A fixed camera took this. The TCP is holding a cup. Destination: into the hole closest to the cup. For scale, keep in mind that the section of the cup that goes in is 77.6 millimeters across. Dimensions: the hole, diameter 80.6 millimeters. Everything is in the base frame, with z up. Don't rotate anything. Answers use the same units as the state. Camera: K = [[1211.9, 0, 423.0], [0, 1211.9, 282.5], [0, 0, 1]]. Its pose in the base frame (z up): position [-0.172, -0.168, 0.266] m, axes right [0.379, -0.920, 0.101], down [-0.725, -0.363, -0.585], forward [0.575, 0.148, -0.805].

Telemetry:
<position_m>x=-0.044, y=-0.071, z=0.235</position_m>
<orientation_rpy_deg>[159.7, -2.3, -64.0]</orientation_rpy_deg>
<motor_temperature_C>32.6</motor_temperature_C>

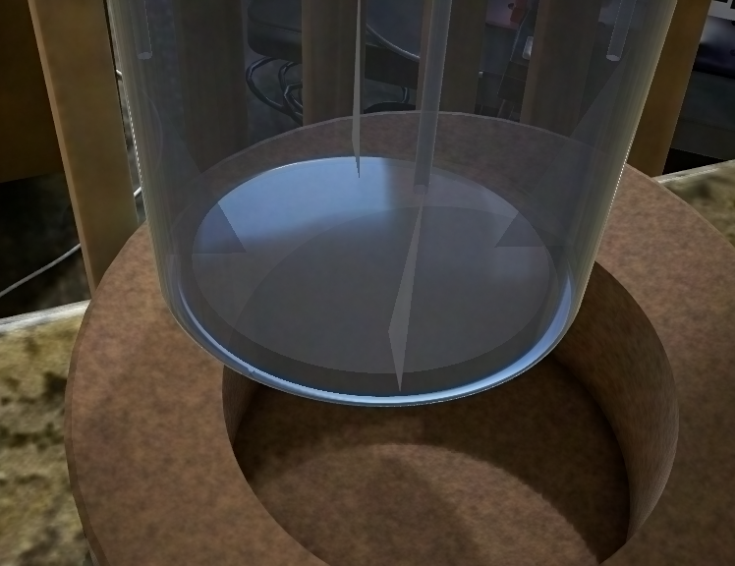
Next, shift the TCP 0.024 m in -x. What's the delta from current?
x=-0.024, y=0.000, z=0.000

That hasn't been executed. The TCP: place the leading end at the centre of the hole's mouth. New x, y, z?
x=-0.050, y=-0.091, z=0.219
